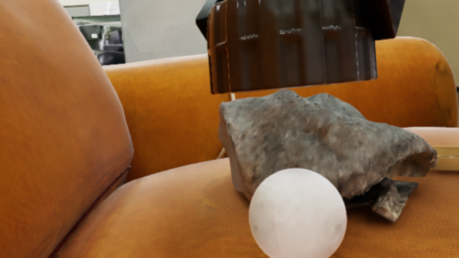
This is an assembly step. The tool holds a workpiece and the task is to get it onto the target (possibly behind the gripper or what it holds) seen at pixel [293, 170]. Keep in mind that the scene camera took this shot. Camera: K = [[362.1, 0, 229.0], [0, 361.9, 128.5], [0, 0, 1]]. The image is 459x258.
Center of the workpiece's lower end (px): (291, 88)
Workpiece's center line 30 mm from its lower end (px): (285, 8)
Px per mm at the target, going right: 2.6
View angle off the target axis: 76.7°
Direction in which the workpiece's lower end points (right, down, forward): [0.09, 0.99, 0.09]
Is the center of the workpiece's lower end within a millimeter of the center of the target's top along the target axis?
No
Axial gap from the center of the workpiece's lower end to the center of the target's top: 31 mm
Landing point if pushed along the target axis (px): (296, 168)
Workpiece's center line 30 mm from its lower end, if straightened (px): (285, 8)
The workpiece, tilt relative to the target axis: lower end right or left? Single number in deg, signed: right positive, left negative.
0.3
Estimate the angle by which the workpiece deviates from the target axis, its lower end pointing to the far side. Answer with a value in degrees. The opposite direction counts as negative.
-0.7
